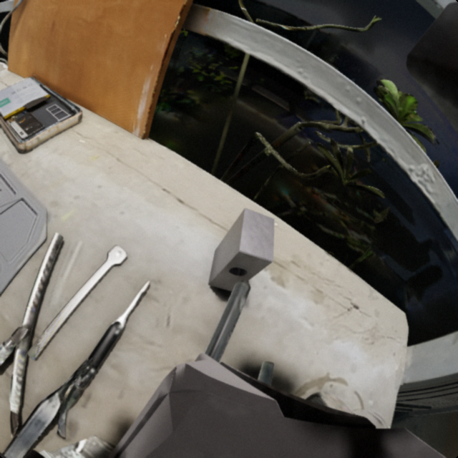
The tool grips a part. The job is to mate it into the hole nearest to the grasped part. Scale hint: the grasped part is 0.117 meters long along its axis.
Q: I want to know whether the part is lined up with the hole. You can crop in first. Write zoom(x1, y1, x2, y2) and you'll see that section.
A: zoom(210, 230, 310, 330)
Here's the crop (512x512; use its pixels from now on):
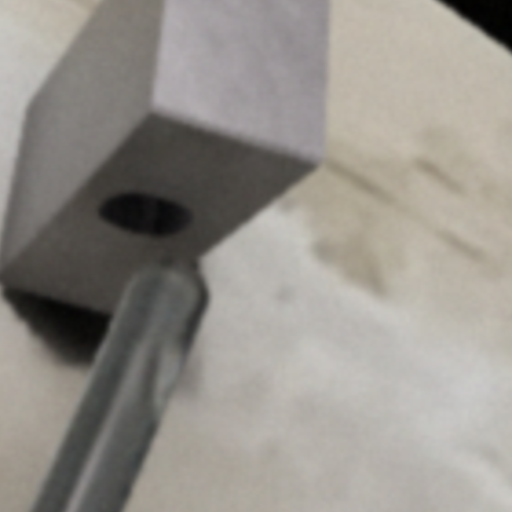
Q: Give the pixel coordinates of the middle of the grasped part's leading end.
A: (178, 271)
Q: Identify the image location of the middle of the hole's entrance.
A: (145, 215)
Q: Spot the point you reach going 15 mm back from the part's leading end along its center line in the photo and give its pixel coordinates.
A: (128, 388)
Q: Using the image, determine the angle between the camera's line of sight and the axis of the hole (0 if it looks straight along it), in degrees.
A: 65
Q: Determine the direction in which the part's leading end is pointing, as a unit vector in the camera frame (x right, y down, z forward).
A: [0.38, -0.73, 0.57]
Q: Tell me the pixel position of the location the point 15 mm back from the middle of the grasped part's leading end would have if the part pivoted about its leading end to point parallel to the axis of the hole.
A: (162, 397)
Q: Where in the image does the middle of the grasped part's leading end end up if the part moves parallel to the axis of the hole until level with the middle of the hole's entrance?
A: (182, 237)
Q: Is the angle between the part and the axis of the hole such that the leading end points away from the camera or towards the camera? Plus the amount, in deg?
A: 1° away
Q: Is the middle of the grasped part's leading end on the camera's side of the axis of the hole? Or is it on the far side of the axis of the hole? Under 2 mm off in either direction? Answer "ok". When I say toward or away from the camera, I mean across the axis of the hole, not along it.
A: far side
